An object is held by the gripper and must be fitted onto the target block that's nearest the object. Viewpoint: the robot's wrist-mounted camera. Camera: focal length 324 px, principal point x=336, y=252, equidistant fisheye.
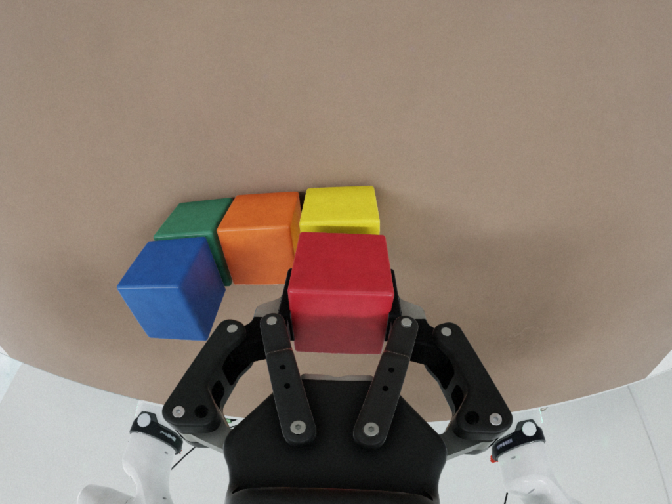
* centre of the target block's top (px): x=341, y=254
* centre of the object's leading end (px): x=341, y=265
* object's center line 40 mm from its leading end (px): x=339, y=313
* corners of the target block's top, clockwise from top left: x=298, y=223, x=380, y=220, x=378, y=281, x=307, y=283
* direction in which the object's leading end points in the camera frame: [0.03, -0.60, 0.80]
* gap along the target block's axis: 11.6 mm
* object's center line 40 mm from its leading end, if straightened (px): x=340, y=313
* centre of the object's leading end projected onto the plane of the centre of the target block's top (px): x=341, y=253
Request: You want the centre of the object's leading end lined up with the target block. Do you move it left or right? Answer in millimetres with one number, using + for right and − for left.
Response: -0.3
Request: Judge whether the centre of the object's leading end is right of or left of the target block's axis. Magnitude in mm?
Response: right, 0.3 mm
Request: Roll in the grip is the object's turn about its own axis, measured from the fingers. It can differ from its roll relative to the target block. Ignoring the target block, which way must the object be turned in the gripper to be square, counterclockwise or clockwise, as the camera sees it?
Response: It must be turned counterclockwise in the gripper.
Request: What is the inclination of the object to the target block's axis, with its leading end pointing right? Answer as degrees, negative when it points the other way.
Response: 1
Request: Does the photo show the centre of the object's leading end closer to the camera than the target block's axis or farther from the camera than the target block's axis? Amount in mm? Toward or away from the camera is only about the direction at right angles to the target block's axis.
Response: closer, 0.3 mm
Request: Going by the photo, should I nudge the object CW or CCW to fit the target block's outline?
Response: Nudge it 4° CCW.
